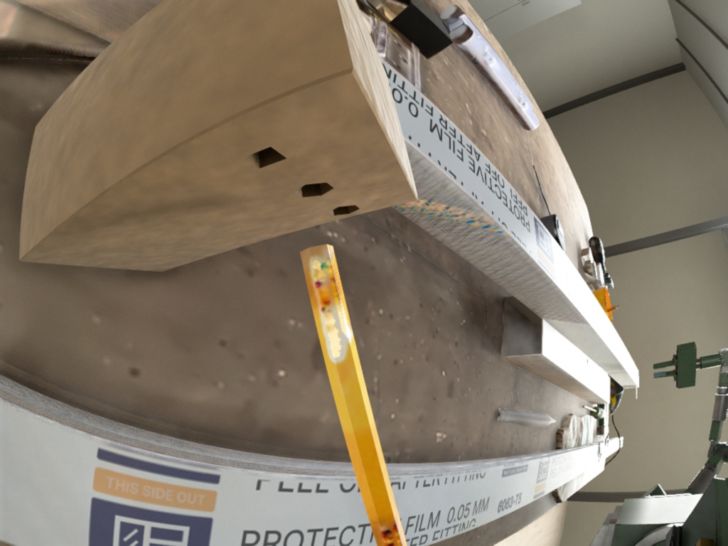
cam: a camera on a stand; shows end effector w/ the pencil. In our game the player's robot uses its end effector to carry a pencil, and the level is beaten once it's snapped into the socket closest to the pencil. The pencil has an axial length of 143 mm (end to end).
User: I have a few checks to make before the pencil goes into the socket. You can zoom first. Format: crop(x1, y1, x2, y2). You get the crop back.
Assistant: crop(160, 130, 410, 380)
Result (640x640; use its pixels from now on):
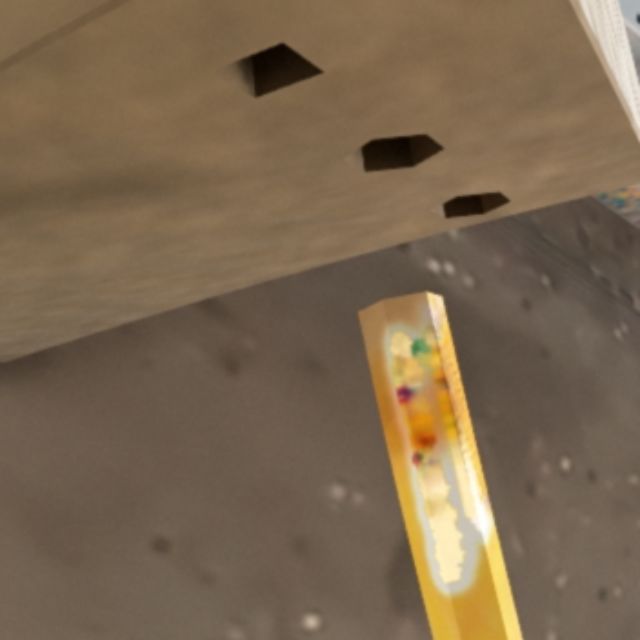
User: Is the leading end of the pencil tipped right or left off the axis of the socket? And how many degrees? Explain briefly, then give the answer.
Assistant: Leading end at (400, 304)
20 mm back along its center line: (447, 512)
If it were straight, that would be at (436, 514)
The difference has a component of 11.3 px right
At about 10.79 px/mm, that's 11.3 / 10.79 = 1.0 mm
Its tail end leans asin(1.0 / 20) = 3° that way, so its leading end points left
Answer: left, 3°
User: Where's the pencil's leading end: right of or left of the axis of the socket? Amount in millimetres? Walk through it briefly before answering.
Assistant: Leading end at (400, 304), socket at (394, 153)
Gap along the axis ≈ 14.8 mm
Pushed straight in, it lands at (378, 158)
Its miss has a component of 16.5 px left
Scale that way ≈ 10.22 px/mm
Offset = 16.5 / 10.22 = 1.6 mm
Answer: left, 1.6 mm
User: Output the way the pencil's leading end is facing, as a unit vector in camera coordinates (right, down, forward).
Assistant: [-0.23, -0.97, 0.10]
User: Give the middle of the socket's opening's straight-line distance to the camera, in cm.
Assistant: 8.5 cm
